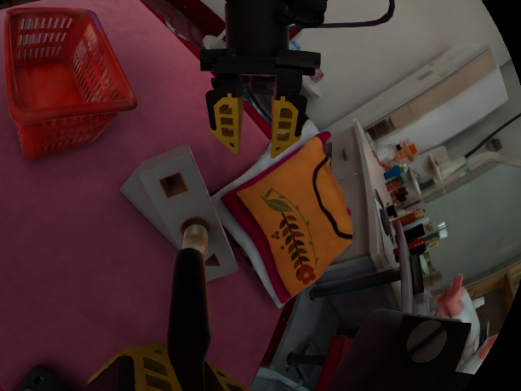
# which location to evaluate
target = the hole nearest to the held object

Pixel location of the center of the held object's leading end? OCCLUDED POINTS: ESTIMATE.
(195, 234)
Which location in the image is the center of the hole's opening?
(194, 228)
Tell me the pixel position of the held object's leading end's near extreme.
(194, 223)
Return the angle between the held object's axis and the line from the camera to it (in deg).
28°
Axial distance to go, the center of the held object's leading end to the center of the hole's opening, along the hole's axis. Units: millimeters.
8.3 mm
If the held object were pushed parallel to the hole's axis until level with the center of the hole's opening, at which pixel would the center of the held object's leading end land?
(195, 229)
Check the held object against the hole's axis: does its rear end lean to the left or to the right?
left
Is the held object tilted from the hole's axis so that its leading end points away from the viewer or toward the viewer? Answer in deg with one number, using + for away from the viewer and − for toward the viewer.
12
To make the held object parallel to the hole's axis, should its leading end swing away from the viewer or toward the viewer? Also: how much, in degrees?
toward, 12°
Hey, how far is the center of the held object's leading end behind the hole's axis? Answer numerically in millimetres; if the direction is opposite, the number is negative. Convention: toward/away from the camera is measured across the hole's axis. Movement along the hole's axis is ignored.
0.3
